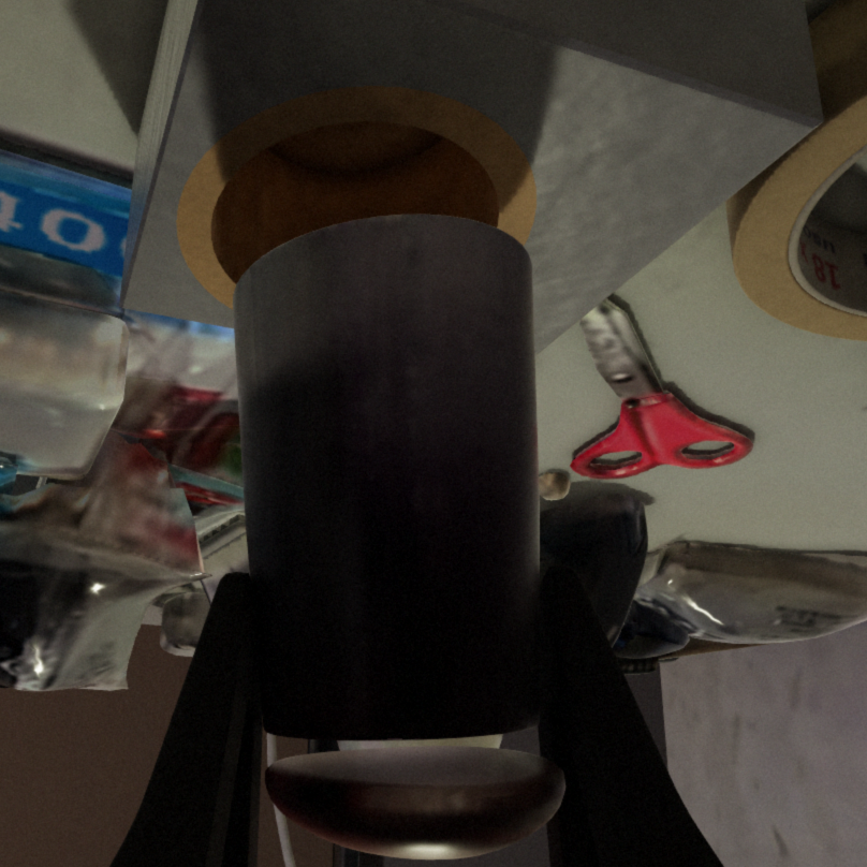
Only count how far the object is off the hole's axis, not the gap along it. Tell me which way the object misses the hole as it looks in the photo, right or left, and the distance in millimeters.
Right, 3.9 millimeters
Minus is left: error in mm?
3.9 mm
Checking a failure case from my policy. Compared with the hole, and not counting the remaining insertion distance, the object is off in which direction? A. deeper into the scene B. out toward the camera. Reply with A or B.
B
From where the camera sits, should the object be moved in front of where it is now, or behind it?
behind
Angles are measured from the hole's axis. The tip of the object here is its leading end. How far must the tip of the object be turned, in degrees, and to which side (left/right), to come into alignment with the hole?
3 degrees, right
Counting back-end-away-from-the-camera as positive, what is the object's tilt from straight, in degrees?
9 degrees
